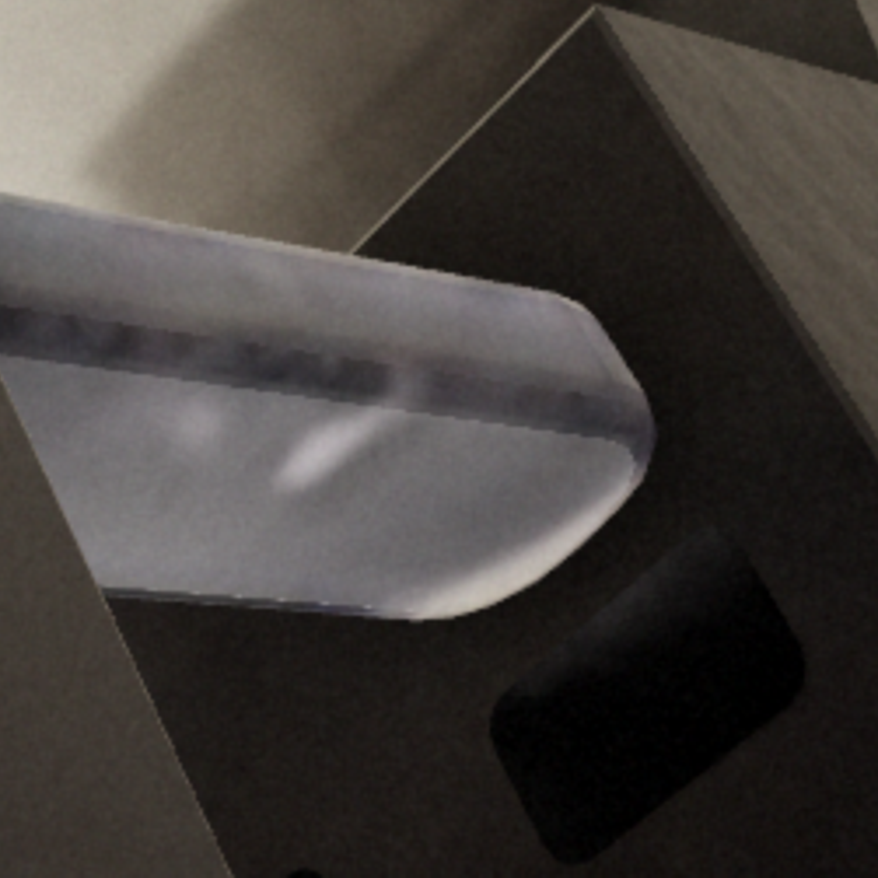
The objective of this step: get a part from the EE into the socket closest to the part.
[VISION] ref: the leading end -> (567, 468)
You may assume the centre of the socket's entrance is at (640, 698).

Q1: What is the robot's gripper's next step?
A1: Twist the part 2 deg clockwise, as seen from its rear end. Shift the part 11.5 mm down in the image and 1.0 mm towards the camera. Then guide it straight in.

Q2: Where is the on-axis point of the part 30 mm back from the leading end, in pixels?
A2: (147, 415)

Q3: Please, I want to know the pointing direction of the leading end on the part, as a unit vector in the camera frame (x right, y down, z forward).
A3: [0.78, 0.15, 0.60]

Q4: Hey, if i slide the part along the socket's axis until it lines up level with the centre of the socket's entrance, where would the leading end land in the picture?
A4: (639, 478)

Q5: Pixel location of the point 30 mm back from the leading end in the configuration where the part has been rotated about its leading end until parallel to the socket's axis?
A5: (154, 413)
